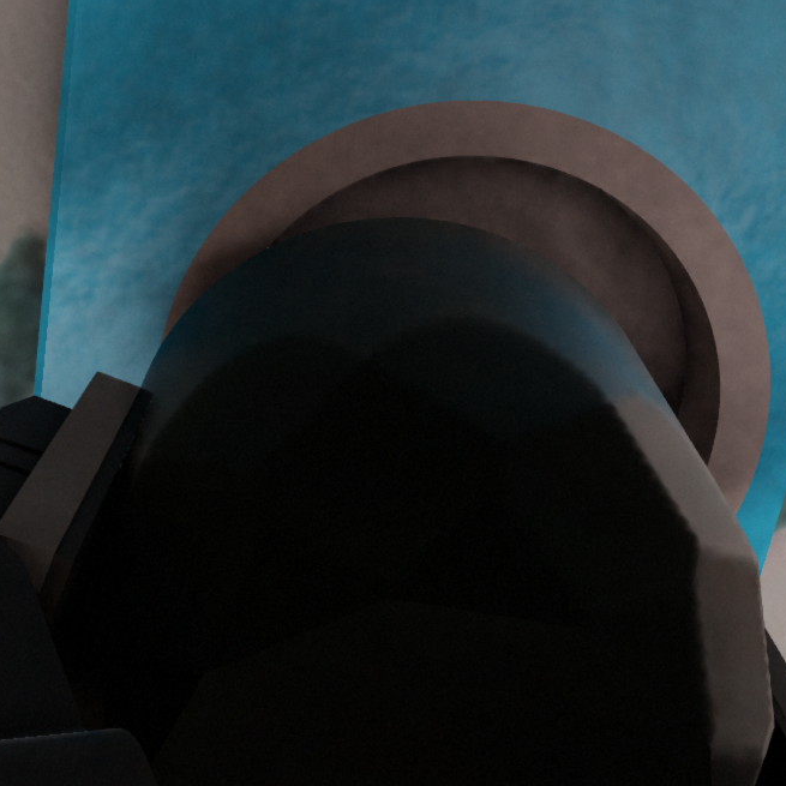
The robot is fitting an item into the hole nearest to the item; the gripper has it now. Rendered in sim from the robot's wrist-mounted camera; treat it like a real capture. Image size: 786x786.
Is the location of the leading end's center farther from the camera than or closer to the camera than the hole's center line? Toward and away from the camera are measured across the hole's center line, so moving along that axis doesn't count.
farther
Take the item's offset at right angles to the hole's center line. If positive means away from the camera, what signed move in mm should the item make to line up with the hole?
-4 mm
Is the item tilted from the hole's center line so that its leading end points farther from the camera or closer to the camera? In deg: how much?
2.7 deg closer
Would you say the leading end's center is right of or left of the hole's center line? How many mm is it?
12 mm left
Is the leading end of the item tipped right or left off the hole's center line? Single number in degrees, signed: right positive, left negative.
1.2
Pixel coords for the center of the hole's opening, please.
[464, 414]
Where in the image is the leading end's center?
[395, 477]
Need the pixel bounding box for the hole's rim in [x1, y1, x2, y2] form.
[208, 157, 720, 638]
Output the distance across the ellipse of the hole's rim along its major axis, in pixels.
515
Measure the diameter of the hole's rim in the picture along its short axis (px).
478
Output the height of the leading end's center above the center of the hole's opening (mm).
9
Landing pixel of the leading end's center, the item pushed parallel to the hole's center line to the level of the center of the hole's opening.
[393, 453]
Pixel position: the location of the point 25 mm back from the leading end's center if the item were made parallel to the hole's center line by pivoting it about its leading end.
[405, 564]
